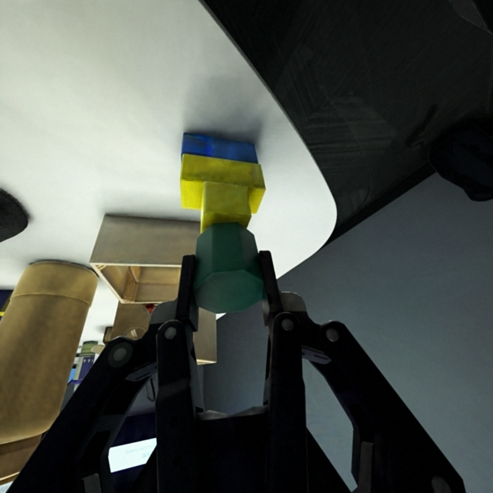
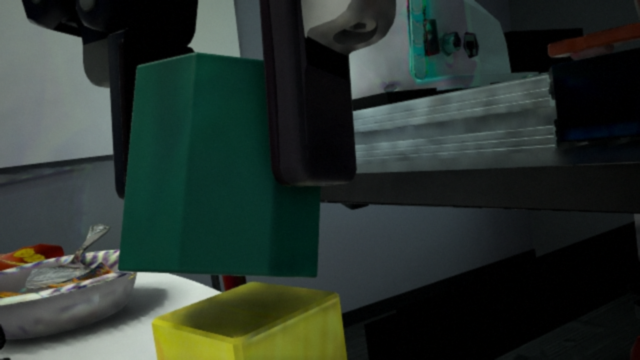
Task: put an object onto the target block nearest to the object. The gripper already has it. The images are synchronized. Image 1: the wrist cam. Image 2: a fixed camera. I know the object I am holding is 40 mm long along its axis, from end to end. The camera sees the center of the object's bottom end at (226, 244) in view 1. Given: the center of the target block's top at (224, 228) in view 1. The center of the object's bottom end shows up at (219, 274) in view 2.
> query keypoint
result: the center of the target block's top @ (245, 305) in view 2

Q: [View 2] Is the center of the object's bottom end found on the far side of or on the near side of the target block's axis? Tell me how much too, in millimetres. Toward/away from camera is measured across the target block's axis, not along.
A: 5.1 mm to the near side

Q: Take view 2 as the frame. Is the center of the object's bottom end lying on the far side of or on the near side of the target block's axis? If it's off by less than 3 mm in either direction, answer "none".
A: Near side

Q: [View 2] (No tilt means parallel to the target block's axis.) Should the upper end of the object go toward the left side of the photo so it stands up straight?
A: Yes

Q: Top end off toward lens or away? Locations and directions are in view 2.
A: away

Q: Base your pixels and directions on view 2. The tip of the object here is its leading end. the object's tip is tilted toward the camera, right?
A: yes

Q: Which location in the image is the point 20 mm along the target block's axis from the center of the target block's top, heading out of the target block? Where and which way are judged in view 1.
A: (226, 254)

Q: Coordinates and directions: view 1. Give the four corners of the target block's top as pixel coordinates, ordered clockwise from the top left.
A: (203, 211), (252, 216), (242, 241), (199, 239)

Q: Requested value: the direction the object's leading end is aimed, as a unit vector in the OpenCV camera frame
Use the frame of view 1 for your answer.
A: [-0.11, -0.66, 0.75]

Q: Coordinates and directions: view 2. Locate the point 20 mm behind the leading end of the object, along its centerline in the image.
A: (225, 178)

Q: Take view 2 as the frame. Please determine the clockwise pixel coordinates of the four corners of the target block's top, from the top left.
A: (146, 319), (252, 280), (343, 291), (235, 342)

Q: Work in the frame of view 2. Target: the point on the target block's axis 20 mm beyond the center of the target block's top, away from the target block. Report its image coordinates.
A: (232, 214)

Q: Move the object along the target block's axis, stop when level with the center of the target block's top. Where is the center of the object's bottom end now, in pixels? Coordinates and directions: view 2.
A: (225, 316)

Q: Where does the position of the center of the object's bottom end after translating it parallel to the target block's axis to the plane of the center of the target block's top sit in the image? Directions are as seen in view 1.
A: (225, 234)

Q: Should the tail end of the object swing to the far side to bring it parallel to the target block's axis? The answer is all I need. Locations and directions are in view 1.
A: Yes
